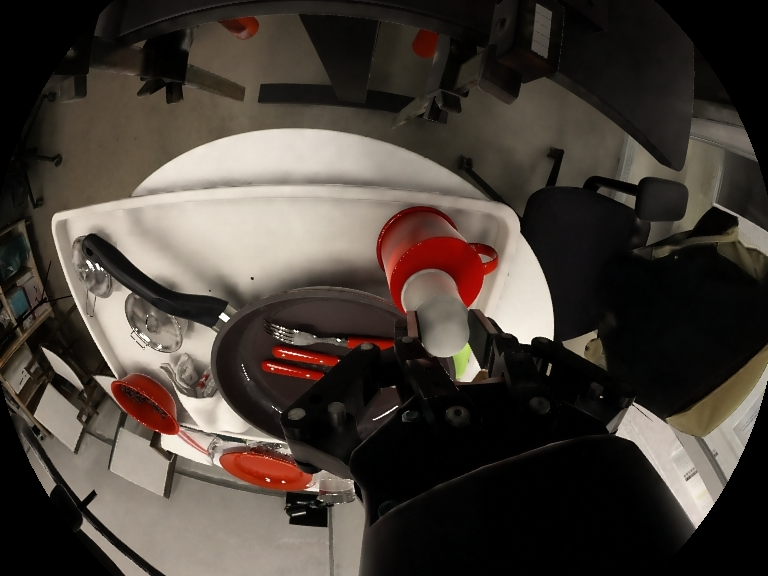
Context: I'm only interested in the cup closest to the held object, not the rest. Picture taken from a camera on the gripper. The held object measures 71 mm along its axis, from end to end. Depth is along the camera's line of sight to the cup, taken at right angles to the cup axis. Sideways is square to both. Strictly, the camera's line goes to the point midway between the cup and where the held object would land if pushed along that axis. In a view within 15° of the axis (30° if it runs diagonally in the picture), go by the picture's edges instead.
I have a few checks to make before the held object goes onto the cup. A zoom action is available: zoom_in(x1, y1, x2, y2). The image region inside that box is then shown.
zoom_in(310, 200, 510, 400)
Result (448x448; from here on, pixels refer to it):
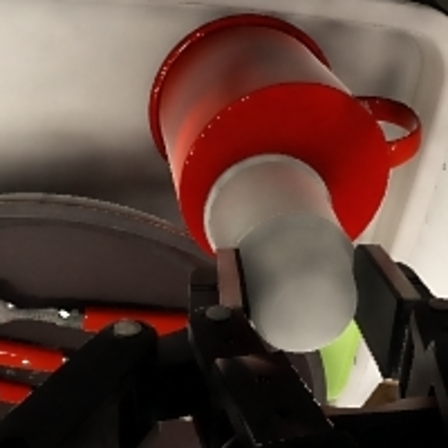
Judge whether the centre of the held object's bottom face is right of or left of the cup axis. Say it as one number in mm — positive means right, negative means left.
-11
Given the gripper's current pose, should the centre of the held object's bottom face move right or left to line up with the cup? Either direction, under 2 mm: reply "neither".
right
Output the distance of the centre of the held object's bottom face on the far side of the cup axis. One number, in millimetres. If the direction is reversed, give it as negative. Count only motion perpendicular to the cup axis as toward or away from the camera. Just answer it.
3
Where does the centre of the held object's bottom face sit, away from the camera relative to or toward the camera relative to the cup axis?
away
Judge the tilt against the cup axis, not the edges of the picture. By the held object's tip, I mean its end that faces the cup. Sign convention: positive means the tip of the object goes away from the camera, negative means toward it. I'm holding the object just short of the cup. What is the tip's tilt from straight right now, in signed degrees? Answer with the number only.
13
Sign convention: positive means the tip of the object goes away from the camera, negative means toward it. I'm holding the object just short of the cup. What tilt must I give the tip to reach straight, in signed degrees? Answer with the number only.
-13
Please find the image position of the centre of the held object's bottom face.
(268, 216)
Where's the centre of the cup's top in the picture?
(289, 187)
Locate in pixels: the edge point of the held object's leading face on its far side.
(293, 267)
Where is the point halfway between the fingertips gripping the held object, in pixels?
(293, 278)
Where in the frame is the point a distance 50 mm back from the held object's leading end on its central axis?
(293, 276)
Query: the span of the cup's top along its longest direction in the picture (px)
219 px
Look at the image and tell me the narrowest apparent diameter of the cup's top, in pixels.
184 px
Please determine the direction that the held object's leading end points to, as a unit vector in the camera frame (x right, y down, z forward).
[0.01, -0.31, 0.95]
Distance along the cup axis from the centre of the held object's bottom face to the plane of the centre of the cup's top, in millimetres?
7 mm
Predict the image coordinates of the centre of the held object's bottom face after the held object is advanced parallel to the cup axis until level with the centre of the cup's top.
(264, 206)
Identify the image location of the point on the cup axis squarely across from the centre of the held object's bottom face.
(294, 196)
